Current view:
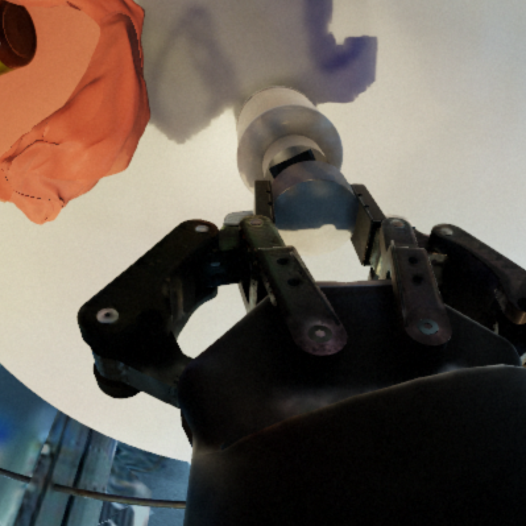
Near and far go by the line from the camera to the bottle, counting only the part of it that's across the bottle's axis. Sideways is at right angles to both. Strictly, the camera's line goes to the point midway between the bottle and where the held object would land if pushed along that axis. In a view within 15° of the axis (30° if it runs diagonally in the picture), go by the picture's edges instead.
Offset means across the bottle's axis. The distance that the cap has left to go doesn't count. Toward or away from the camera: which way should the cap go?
Toward the camera
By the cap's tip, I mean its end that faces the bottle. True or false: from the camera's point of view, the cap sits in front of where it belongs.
False
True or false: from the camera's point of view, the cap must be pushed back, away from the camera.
False
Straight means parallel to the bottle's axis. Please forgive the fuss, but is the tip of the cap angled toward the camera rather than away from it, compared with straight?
Yes
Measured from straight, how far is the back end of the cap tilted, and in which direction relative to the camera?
3°, away from the camera
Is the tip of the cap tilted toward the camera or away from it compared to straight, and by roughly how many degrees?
Toward the camera, 3°
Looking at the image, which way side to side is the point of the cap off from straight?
Right
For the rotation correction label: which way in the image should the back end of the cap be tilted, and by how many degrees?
Right, 5°
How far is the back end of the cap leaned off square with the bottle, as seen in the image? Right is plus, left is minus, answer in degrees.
-5°
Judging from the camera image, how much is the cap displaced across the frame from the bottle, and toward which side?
1.0 mm toward the right
